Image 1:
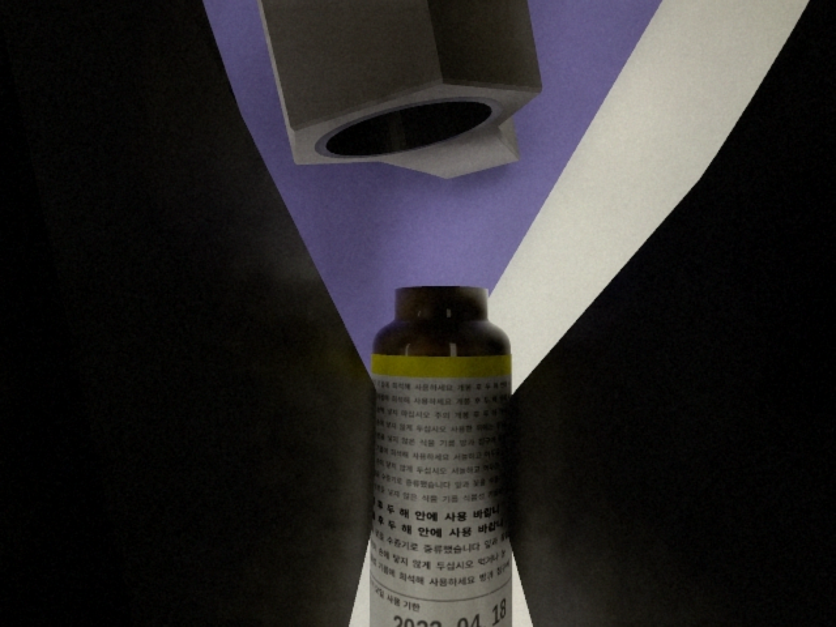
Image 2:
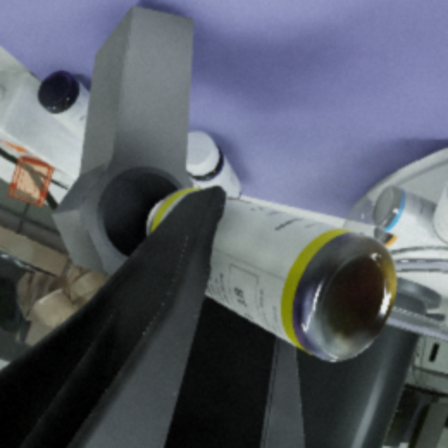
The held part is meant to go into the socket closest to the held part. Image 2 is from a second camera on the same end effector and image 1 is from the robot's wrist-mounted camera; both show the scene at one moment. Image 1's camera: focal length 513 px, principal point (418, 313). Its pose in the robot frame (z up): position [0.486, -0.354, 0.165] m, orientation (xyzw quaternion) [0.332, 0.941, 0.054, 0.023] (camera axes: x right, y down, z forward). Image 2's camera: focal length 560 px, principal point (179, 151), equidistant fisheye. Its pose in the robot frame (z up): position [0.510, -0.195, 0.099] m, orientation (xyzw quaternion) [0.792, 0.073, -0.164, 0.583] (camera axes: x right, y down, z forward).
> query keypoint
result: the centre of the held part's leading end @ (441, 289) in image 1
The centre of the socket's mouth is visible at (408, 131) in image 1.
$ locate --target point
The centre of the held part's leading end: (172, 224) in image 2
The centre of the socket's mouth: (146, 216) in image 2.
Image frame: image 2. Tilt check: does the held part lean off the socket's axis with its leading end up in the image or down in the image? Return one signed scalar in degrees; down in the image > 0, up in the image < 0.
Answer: -13
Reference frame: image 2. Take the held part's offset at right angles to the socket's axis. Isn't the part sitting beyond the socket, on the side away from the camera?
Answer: No
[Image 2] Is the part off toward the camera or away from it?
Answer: toward
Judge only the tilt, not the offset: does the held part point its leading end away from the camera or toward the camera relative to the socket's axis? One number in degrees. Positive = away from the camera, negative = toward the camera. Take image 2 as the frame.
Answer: -7
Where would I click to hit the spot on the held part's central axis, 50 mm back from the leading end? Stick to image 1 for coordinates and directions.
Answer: (440, 584)
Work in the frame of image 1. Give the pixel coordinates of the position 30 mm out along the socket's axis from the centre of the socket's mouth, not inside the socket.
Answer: (443, 301)
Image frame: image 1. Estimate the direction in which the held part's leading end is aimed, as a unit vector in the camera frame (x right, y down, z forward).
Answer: [0.00, -1.00, 0.03]
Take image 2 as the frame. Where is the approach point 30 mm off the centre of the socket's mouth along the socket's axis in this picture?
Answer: (179, 213)
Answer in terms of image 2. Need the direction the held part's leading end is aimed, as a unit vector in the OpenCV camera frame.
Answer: [-0.47, -0.09, 0.88]
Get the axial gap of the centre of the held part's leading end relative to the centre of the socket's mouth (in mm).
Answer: 28 mm
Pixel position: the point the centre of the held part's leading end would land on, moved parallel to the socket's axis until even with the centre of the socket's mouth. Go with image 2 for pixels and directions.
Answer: (143, 225)
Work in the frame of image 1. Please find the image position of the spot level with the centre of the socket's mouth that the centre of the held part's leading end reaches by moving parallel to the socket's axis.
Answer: (407, 127)
